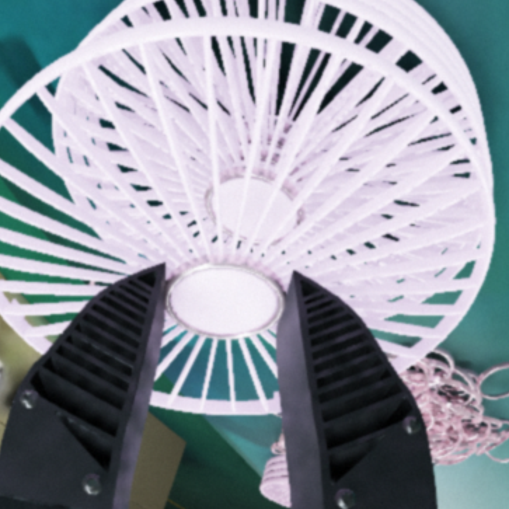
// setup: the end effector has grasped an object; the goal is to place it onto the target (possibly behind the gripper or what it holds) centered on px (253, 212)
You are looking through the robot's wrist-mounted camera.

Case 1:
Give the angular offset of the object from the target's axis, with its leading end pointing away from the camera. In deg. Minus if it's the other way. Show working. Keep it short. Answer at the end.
Leading end at (225, 270)
10 mm back along its center line: (224, 299)
If it were straight, that would be at (215, 300)
The difference has a component of 2.9 px nearer to the camera
At about 2.04 px/mm, that's 2.9 / 2.04 = 1.4 mm
Its tail end leans asin(1.4 / 10) = 8° that way, so its leading end points further from the camera
=> 8
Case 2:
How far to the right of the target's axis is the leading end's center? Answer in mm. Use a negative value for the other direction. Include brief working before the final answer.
Leading end at (225, 270), target at (253, 212)
Gap along the axis ≈ 24.5 mm
Pushed straight on, it lands at (248, 207)
Its miss has a component of 6.6 px to the left
Scale that way ≈ 3.33 px/mm
Offset = 6.6 / 3.33 = 2.0 mm
=> -2.0
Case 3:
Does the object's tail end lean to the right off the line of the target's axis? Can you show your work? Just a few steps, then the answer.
Leading end at (225, 270)
10 mm back along its center line: (224, 299)
If it were straight, that would be at (215, 300)
The difference has a component of 8.2 px to the right
At about 3.91 px/mm, that's 8.2 / 3.91 = 2.1 mm
Its tail end leans asin(2.1 / 10) = 12° that way, so its leading end points to the left
=> yes
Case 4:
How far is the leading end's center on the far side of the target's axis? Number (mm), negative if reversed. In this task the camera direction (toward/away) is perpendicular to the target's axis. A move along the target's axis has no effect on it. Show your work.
Leading end at (225, 270), target at (253, 212)
Gap along the axis ≈ 24.5 mm
Pushed straight on, it lands at (248, 207)
Its miss has a component of 3.8 px nearer to the camera
Scale that way ≈ 2.24 px/mm
Offset = 3.8 / 2.24 = 1.7 mm
=> -1.7
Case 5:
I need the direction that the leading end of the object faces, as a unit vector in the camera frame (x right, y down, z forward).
[0.03, -0.65, 0.76]
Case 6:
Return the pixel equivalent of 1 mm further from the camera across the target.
2.2
